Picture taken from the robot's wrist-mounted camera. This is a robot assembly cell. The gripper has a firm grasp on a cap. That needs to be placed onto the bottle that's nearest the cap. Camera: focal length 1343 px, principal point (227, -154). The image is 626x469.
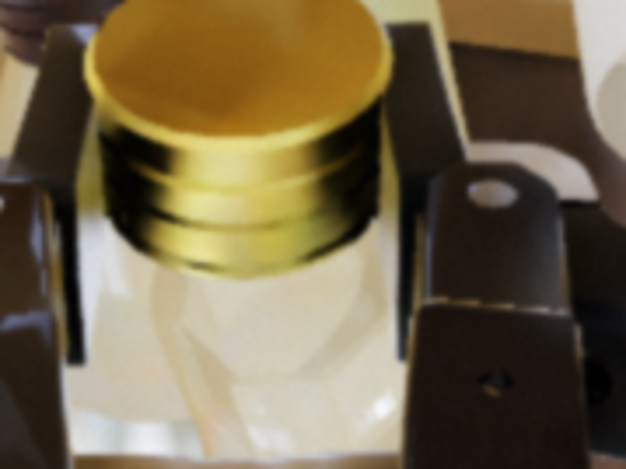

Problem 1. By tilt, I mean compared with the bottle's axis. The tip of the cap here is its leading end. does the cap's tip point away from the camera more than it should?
no
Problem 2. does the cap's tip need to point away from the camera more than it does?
yes
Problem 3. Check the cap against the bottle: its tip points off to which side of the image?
Left
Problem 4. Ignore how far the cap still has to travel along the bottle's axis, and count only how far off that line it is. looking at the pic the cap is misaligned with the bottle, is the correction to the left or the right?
to the right
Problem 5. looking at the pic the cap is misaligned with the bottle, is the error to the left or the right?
to the left
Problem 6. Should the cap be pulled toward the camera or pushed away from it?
pulled
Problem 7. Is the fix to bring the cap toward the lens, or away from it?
Toward the lens, 10.0 mm.
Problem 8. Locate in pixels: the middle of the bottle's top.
(285, 272)
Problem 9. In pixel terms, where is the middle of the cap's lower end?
(243, 172)
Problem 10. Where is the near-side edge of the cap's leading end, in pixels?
(280, 277)
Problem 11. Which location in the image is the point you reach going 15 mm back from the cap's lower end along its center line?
(238, 69)
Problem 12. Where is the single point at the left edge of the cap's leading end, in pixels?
(98, 198)
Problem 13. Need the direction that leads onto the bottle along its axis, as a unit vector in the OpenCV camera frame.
[0.25, 0.82, 0.52]
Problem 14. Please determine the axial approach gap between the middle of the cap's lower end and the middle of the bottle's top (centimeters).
0.71 cm
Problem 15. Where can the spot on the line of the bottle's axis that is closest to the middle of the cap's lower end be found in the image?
(270, 231)
